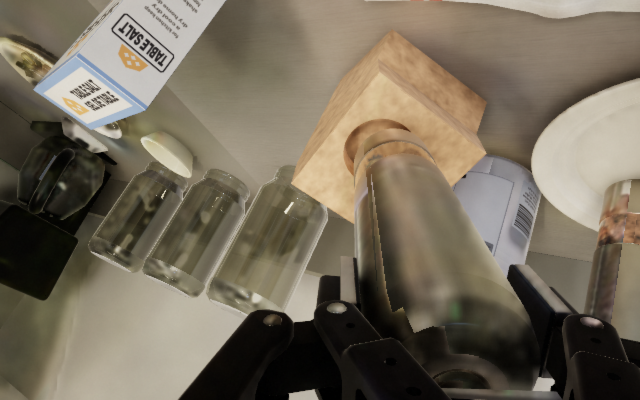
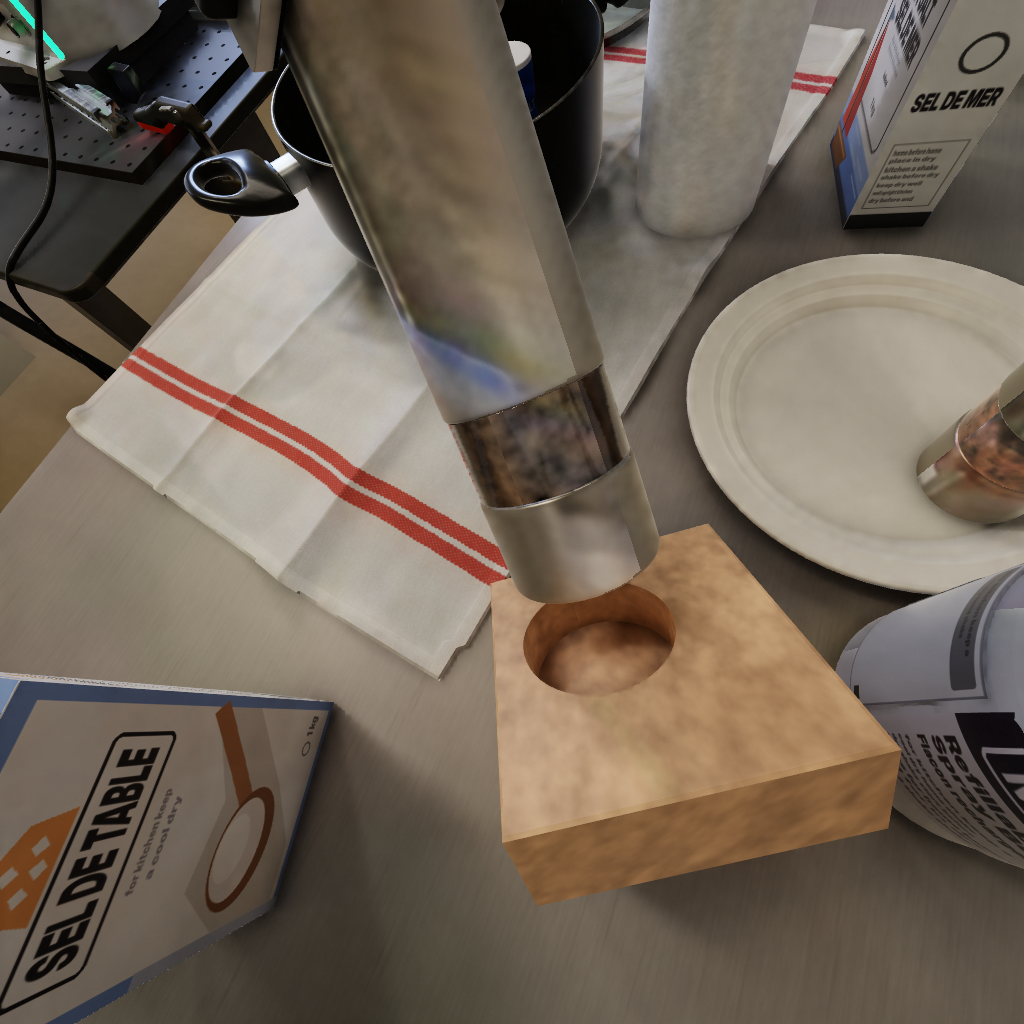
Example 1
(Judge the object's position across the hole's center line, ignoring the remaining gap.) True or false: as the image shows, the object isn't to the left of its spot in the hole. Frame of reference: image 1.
True
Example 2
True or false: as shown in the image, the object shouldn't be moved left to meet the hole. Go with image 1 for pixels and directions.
False
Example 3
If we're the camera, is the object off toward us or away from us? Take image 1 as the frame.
toward us
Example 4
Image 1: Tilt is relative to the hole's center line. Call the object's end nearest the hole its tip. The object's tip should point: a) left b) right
b
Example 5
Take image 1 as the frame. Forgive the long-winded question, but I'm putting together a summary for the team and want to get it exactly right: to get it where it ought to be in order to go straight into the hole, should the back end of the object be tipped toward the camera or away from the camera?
Away
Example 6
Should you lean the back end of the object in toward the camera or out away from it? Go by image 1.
away
